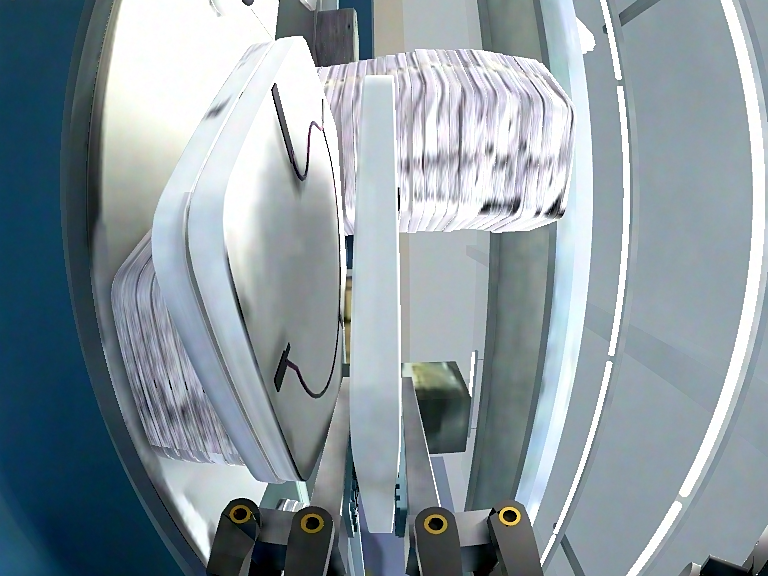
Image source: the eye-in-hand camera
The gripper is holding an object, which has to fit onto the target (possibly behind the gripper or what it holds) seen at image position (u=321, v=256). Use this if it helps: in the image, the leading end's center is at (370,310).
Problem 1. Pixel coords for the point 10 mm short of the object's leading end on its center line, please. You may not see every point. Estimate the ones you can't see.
(386,310)

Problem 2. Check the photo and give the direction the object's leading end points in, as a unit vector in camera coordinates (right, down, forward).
[-1.00, 0.00, 0.00]

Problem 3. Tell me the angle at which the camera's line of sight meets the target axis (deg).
79 degrees

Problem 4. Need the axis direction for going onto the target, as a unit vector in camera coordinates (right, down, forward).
[-1.00, 0.02, 0.01]

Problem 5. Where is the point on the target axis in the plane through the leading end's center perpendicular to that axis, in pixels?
(369,255)

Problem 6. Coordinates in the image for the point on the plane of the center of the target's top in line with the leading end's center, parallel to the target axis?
(321,310)

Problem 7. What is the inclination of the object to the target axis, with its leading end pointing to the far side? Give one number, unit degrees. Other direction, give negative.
-1

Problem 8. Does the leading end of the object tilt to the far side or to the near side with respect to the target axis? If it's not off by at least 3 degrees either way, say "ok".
ok

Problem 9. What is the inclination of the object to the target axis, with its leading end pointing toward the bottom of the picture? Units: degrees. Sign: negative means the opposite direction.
-1

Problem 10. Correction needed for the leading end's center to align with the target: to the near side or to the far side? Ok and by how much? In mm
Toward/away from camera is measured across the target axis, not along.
Hard to tell from this view: probably between 3.0 mm to the near side and 11.0 mm to the far side. I'd look again from closer, or from another side.
